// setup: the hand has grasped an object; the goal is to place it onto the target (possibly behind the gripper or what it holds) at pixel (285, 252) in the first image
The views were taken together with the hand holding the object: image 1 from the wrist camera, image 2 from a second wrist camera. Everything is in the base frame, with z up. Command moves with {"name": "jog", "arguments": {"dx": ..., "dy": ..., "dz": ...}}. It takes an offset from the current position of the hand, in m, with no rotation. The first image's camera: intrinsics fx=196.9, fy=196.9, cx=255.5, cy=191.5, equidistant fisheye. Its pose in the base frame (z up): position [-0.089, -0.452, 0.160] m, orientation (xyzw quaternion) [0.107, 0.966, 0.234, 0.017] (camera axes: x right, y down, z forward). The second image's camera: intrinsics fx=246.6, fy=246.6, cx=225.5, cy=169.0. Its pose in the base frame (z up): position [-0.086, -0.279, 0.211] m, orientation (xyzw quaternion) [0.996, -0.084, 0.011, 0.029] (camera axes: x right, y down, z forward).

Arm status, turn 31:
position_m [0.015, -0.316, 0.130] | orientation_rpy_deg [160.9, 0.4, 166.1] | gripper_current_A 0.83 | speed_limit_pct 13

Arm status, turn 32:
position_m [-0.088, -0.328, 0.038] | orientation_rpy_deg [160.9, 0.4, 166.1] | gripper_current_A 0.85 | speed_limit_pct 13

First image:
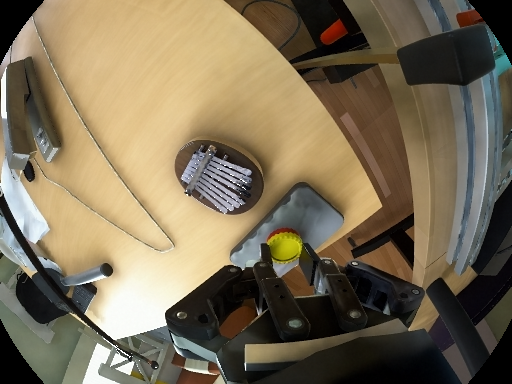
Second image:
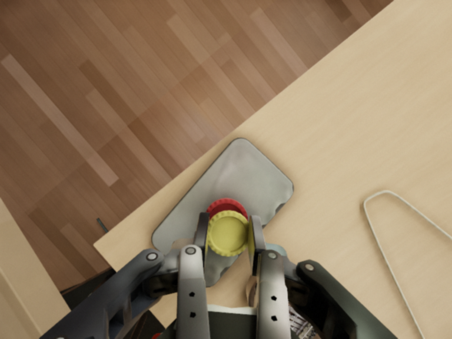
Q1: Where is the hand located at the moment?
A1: [-0.088, -0.328, 0.038]
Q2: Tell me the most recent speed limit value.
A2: 13%
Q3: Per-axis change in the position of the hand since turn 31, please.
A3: [-0.103, -0.012, -0.092]
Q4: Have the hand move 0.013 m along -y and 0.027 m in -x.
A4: {"name": "jog", "arguments": {"dx": -0.027, "dy": -0.013, "dz": 0.000}}
